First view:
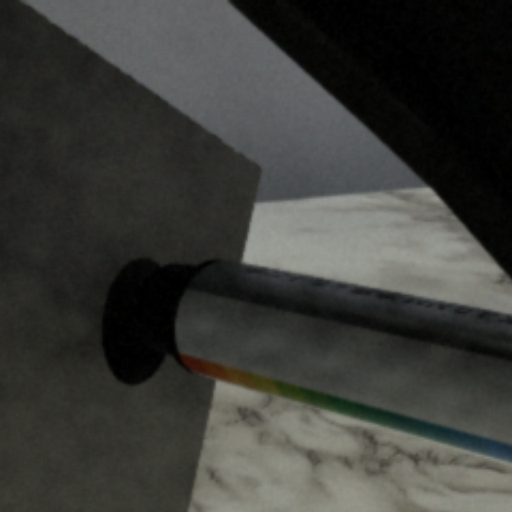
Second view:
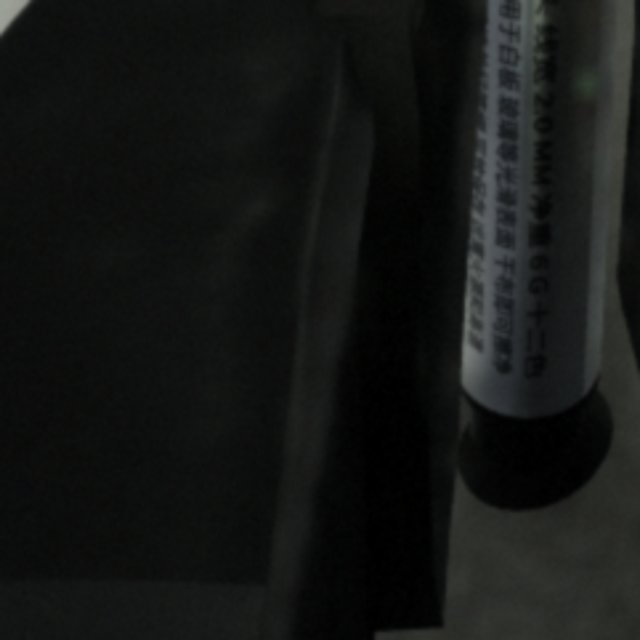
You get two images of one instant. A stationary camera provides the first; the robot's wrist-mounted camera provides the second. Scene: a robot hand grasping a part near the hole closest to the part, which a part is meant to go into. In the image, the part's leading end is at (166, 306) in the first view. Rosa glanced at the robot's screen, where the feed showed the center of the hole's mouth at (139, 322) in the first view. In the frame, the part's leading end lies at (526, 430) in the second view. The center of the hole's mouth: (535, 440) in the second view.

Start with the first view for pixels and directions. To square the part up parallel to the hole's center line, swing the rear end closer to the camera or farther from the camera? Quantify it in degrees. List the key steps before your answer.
If it were straight, the part would be seen about 57° from end-on
It's seen about 42° from end-on
Its rear end leans 57 - 42 = 15° closer to the camera, so its leading end points farther from the camera
Answer: 15° farther
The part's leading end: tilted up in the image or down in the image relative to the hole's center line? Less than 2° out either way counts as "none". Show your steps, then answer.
Leading end at (166, 306)
30 mm back along its center line: (407, 364)
If it were straight, that would be at (461, 334)
The difference has a component of 34.9 px down in the image
At about 12.11 px/mm, that's 34.9 / 12.11 = 2.9 mm
Its rear end leans asin(2.9 / 30) = 6° that way, so its leading end points up in the image
Answer: up
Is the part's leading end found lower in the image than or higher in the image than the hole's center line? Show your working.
Leading end at (166, 306), hole at (139, 322)
Gap along the axis ≈ 3.5 mm
Pushed straight in, it lands at (137, 304)
Its miss has a component of 17.8 px up in the image
Scale that way ≈ 9.95 px/mm
Offset = 17.8 / 9.95 = 1.8 mm
Answer: higher
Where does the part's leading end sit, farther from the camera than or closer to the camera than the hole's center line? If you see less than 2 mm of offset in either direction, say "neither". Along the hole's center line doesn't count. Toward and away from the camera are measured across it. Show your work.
The first view: leading end at (166, 306), hole at (139, 322)
The second view: leading end at (526, 430), hole at (535, 440)
Let g be the gap along the axis, d the offset away from the first view's camera, and s the offset downward in the first view
s ≈ -1.8 mm
In the first view it looks 2.5 mm out along the axis: 0.83 g + 0.56 d = 2.5
In the second view it looks -0.4 mm across the axis (right is positive): -0.84 d + 0.53 s = -0.4
Solving: g = 3.5 mm, d = -0.7 mm
Answer: neither
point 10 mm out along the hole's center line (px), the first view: (224, 331)
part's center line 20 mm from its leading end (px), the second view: (532, 238)
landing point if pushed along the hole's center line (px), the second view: (537, 459)
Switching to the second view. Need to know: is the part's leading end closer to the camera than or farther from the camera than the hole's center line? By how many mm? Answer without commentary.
1.9 mm closer
